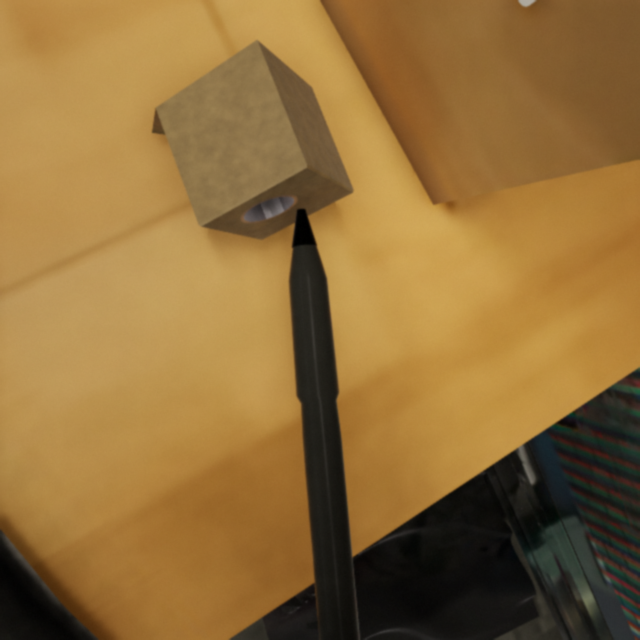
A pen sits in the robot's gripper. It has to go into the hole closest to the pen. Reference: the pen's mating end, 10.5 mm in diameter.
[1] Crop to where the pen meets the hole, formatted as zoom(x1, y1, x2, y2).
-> zoom(230, 140, 480, 390)
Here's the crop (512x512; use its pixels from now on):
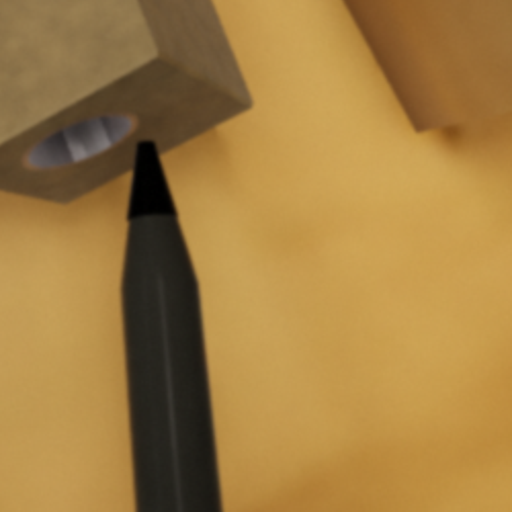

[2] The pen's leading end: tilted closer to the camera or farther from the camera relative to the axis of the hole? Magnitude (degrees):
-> closer, 4°

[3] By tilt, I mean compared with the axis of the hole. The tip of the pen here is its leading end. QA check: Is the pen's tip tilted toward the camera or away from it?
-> The tip is tilted 4° toward the camera.
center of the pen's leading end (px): (145, 142)
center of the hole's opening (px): (80, 142)
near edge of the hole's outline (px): (72, 125)
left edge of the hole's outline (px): (28, 162)
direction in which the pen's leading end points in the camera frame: [-0.09, -1.00, 0.04]
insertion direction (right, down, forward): [-0.36, -0.93, 0.12]
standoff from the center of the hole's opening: 3.1 mm
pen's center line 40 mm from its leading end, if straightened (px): (261, 438)
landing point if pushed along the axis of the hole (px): (137, 120)
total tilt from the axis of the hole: 17°
